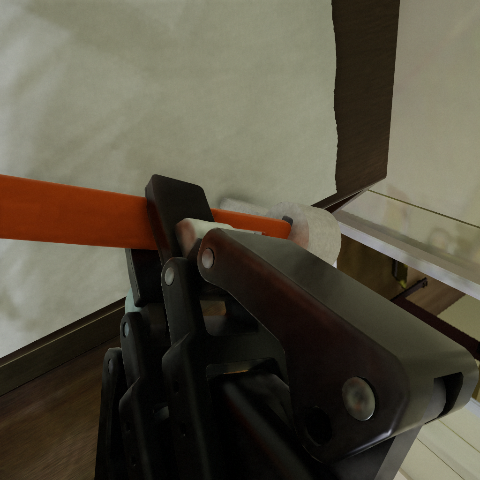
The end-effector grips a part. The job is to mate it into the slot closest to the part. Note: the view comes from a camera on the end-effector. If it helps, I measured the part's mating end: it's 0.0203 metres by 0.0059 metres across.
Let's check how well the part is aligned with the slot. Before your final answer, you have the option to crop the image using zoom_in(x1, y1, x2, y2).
zoom_in(240, 190, 340, 290)
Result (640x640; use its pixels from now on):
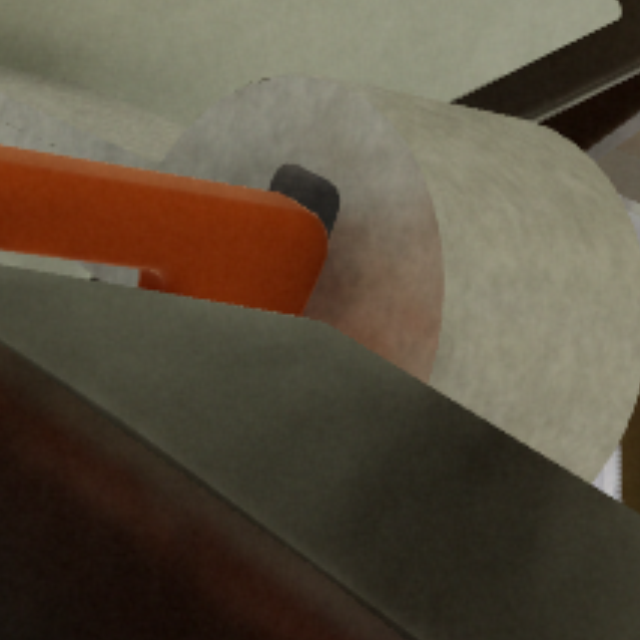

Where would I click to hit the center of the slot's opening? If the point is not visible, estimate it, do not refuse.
(266, 304)

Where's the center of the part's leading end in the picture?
(276, 321)

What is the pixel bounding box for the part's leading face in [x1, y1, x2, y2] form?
[209, 201, 347, 440]

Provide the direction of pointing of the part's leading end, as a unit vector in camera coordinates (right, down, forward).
[0.75, 0.07, 0.65]

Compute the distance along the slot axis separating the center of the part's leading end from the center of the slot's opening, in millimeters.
1 mm

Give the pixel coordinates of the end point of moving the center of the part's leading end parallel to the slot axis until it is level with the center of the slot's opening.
(287, 323)

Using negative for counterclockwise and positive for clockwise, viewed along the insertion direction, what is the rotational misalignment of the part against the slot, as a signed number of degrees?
+5°

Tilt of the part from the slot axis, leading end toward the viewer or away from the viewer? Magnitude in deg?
away, 3°

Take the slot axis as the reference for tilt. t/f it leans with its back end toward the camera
true

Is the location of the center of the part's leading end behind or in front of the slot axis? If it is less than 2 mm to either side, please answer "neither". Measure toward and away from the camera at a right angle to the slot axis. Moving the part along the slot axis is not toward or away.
in front

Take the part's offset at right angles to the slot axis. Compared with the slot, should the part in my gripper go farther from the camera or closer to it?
It should go farther from the camera.
